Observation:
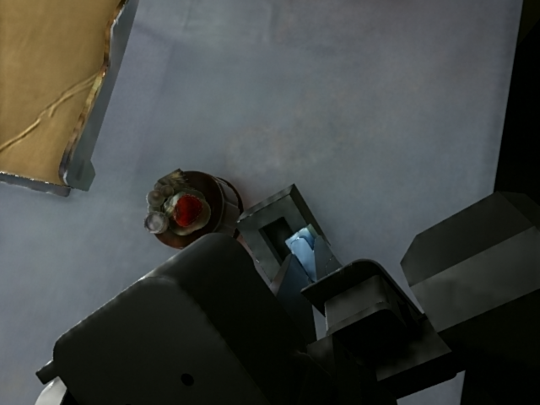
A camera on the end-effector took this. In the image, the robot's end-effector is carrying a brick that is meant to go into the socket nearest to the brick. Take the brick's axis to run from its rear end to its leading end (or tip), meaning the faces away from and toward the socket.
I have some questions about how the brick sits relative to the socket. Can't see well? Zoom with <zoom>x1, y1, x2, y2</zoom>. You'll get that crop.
<zoom>260, 160, 450, 350</zoom>
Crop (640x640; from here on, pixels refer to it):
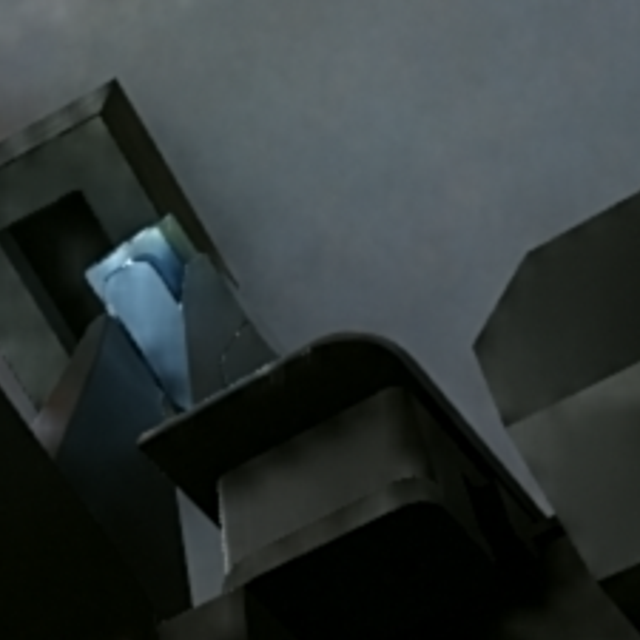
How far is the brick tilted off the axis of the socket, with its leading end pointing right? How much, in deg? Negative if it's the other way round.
12.0
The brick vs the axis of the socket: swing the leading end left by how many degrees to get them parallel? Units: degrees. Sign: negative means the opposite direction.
12.0
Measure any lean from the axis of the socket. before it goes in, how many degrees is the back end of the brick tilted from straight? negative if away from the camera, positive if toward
+3.9°
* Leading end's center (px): (184, 311)
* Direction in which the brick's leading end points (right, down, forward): [0.35, -0.15, 0.92]
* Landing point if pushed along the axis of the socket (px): (186, 302)
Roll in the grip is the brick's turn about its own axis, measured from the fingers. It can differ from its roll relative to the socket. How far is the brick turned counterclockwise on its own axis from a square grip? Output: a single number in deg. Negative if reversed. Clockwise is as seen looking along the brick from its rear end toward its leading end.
0.1
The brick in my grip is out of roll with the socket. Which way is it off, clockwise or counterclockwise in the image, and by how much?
Counterclockwise, by 6.1°.
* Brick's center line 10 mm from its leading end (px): (170, 328)
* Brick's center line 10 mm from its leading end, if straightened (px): (182, 335)
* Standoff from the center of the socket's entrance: 4 mm
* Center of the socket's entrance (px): (83, 289)
